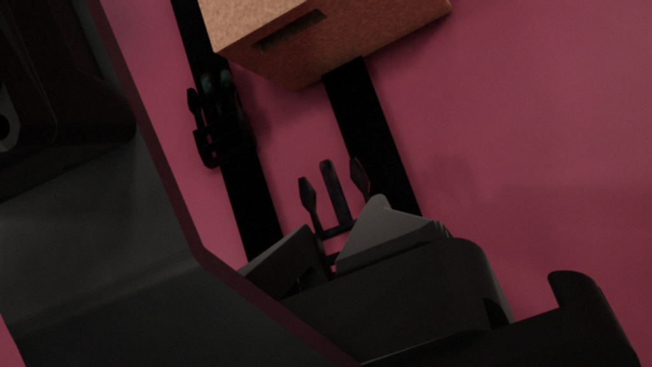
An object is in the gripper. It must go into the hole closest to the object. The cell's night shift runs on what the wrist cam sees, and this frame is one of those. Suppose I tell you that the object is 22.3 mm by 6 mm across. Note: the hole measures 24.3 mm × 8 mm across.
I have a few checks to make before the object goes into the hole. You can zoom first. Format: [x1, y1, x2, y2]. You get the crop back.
[120, 0, 460, 340]
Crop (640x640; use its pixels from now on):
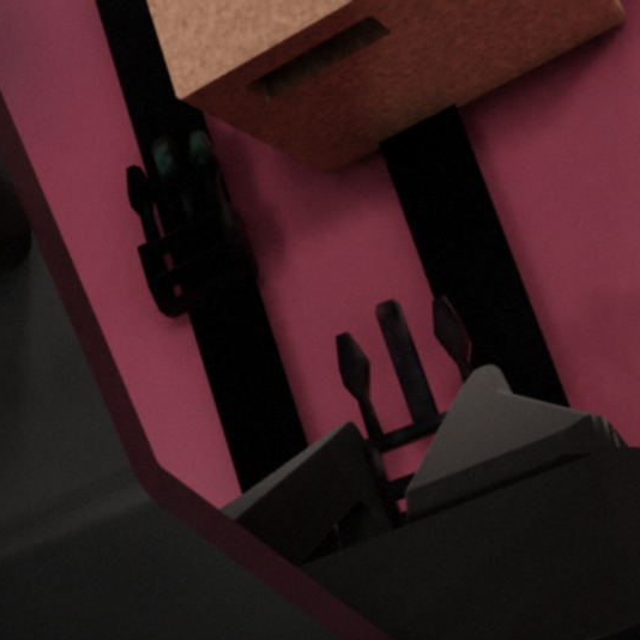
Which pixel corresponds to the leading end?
(386, 303)
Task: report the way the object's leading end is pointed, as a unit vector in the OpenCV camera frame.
[-0.32, -0.91, 0.26]
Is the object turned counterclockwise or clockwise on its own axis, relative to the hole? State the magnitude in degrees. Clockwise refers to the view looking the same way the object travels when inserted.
Clockwise, 17 degrees
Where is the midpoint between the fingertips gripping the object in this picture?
(432, 428)
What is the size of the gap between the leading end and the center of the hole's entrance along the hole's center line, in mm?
39.7 mm
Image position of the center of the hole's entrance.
(317, 59)
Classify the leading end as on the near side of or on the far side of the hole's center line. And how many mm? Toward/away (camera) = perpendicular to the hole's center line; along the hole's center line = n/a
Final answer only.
Far side, 9.8 mm
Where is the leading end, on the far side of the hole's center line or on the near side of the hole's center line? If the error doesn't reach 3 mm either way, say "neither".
Far side
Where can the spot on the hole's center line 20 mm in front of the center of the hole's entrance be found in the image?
(354, 168)
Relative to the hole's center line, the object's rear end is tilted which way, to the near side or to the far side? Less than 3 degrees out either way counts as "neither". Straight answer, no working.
neither
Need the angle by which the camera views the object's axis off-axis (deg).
73 degrees
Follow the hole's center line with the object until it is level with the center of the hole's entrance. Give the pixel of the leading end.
(313, 91)
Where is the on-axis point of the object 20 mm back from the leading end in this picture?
(426, 418)
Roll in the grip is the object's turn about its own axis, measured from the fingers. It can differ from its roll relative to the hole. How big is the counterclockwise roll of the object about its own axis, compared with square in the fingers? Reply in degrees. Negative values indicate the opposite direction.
-10
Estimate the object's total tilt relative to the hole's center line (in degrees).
1 degree
